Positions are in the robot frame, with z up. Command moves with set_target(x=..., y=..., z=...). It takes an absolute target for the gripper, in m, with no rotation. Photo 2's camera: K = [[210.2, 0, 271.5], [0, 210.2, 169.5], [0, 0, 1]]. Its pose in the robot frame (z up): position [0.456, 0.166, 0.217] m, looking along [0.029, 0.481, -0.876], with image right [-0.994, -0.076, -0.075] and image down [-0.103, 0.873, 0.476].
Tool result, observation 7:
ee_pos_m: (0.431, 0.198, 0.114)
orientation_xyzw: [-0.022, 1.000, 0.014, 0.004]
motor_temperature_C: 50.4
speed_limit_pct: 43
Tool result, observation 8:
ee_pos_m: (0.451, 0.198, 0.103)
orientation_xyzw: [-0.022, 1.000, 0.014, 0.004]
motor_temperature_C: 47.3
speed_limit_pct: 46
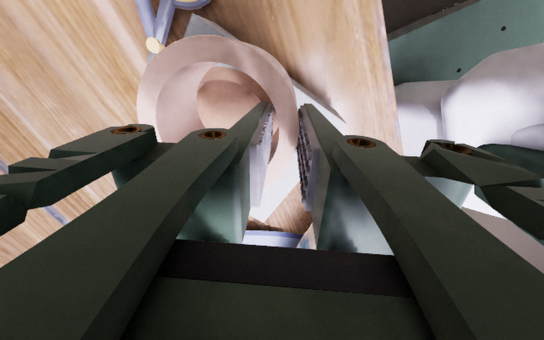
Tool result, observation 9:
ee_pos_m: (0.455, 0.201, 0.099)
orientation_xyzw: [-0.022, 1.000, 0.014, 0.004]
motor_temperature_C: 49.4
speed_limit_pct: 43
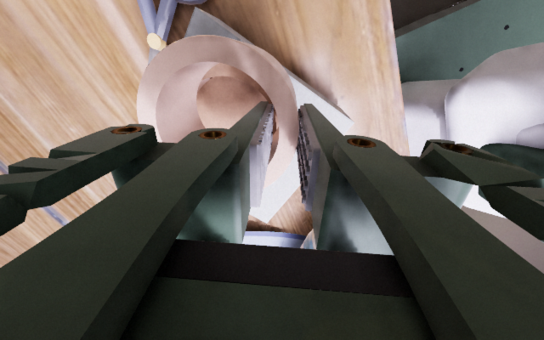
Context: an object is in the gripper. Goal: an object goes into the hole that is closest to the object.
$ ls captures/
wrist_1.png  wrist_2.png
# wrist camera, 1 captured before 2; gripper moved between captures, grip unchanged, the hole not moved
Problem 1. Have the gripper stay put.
set_target(x=0.455, y=0.201, z=0.099)
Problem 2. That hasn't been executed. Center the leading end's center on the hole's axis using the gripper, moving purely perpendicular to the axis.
set_target(x=0.469, y=0.224, z=0.099)
